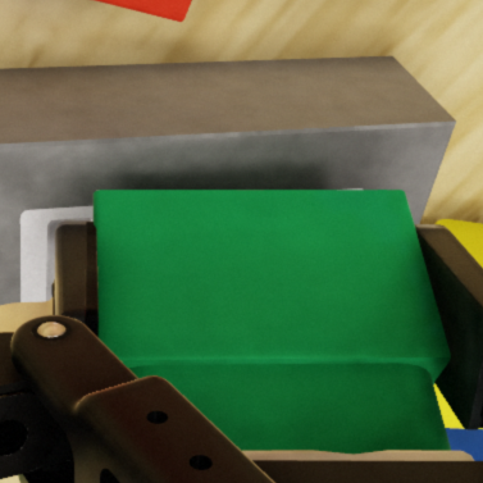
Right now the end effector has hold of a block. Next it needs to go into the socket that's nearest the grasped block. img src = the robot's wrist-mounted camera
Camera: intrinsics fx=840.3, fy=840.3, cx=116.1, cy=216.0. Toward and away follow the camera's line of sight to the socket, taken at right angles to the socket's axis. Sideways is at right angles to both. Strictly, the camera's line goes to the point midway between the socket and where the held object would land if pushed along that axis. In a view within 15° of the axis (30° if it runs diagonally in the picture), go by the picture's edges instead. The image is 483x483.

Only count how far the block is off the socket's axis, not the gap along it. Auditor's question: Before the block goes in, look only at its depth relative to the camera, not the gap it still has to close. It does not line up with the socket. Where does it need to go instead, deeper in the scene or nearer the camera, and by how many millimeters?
Deeper in the scene, 15.0 mm
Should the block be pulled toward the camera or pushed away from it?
pushed
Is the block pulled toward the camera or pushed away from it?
pulled
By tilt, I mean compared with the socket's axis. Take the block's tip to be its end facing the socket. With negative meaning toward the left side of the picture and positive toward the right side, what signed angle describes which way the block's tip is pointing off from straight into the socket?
+14°
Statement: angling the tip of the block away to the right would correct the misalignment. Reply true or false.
false
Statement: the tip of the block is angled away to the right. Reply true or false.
true
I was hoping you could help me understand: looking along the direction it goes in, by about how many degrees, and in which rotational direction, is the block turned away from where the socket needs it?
4° counterclockwise
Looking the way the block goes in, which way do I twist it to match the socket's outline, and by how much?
Clockwise, 4°
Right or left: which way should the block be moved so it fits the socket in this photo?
left
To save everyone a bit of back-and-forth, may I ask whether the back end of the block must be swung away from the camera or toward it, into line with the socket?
Toward
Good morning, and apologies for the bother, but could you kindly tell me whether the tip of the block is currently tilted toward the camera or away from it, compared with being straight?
Toward
